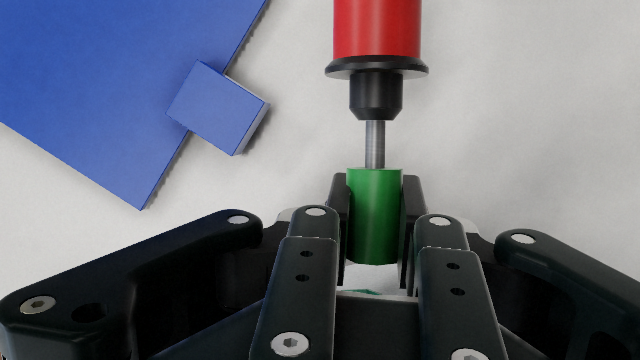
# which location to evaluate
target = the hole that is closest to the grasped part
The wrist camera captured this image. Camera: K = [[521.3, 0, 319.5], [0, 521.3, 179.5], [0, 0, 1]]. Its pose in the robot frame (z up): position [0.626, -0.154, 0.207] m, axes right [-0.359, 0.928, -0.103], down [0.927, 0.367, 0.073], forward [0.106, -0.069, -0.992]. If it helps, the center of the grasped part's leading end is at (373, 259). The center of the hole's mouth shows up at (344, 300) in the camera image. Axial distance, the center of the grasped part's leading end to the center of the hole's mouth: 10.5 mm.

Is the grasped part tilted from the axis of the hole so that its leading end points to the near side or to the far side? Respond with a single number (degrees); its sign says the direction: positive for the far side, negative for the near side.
1
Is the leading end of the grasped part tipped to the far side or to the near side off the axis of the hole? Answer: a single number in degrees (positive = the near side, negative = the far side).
-1
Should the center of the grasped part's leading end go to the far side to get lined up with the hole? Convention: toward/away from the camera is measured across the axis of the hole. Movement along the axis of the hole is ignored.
no
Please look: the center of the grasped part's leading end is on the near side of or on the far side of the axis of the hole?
far side
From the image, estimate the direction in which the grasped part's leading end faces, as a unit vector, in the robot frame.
[0.94, 0.35, -0.01]
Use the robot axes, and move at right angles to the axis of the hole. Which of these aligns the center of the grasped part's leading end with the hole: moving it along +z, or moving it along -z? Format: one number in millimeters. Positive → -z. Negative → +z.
-3.8
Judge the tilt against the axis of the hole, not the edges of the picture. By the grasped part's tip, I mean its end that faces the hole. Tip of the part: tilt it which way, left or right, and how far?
9° to the right
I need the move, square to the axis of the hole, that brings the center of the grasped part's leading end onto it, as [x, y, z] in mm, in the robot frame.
[5.3, -9.1, 3.8]
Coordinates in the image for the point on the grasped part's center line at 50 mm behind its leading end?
(375, 94)
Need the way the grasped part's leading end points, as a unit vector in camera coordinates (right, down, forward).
[-0.01, 1.00, 0.08]
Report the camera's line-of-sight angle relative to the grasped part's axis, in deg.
77°
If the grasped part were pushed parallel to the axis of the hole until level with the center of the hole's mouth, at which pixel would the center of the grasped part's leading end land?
(378, 292)
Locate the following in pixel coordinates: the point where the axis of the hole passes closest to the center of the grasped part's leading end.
(339, 266)
